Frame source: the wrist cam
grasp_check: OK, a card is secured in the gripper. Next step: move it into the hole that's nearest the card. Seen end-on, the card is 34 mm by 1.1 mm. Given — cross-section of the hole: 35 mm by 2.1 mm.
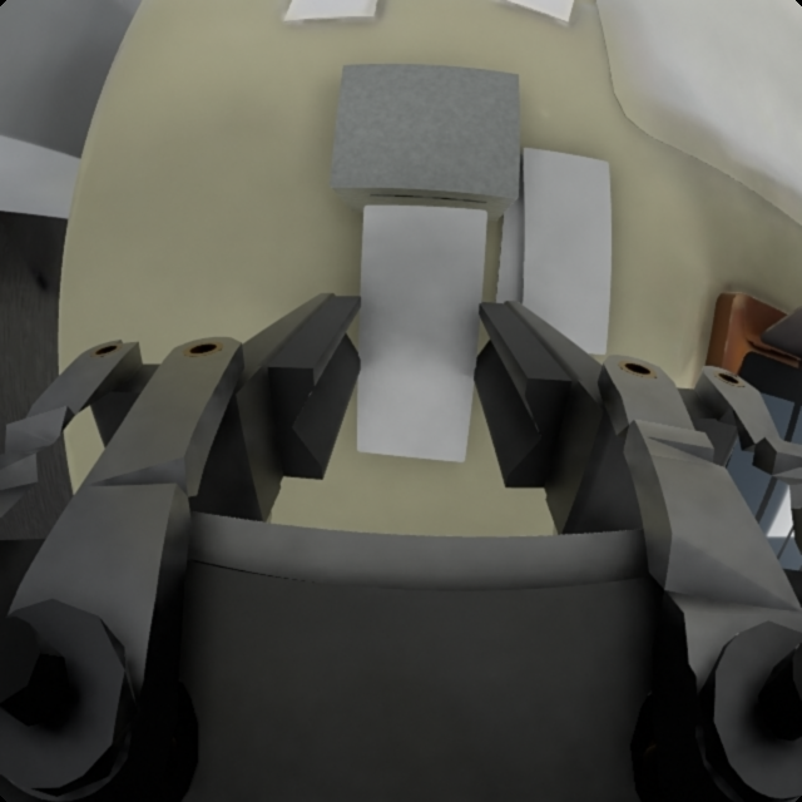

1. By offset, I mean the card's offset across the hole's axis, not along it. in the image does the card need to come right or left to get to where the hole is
right
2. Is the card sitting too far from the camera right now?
No
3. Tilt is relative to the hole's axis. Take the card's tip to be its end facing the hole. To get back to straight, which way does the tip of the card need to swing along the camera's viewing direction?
Away from the camera
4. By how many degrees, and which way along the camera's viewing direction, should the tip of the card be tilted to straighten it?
3° away from the camera
